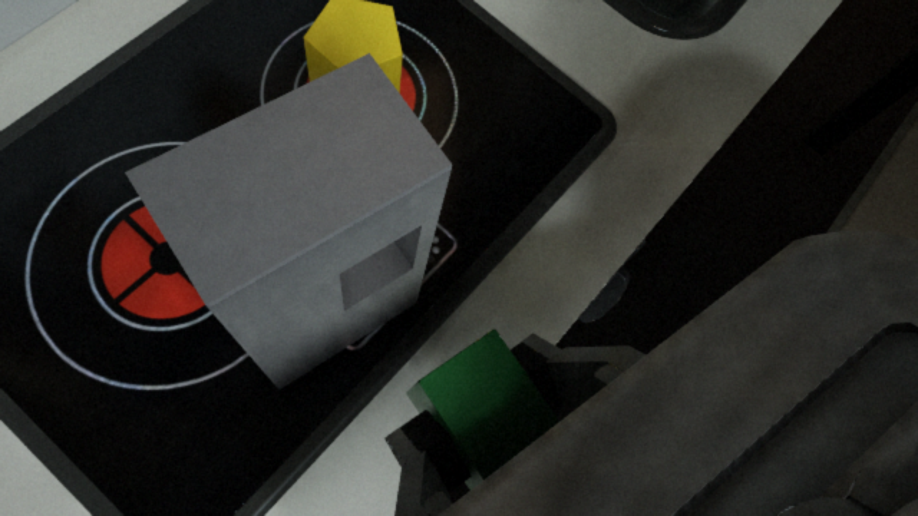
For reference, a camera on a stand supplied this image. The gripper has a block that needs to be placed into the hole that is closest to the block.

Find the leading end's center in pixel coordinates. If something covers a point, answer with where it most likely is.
[446, 362]
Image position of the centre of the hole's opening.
[380, 271]
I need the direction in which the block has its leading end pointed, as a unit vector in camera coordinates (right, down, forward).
[-0.57, -0.81, 0.14]
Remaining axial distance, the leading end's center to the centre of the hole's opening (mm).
33.8 mm
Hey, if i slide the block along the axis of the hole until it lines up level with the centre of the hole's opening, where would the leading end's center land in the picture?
[385, 272]
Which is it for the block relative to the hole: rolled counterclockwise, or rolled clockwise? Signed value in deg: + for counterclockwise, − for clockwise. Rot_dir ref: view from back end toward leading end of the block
0
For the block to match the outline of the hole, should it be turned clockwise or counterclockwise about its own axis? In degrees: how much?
0 degrees
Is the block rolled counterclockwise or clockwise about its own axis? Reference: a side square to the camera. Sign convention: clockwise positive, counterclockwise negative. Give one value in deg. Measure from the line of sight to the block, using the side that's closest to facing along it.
11
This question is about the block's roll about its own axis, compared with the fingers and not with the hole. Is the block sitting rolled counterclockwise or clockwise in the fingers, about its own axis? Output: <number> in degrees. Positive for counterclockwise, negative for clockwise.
1
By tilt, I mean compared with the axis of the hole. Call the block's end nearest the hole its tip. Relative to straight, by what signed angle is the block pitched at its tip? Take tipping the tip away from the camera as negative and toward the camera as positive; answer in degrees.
+4°
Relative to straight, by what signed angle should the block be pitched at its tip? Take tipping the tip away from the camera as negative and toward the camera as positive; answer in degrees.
-4°
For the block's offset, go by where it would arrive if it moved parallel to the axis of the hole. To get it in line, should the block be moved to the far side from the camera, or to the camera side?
To the camera side, 5.1 mm.
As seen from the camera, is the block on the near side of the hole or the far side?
far
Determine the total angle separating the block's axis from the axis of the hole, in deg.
4 degrees
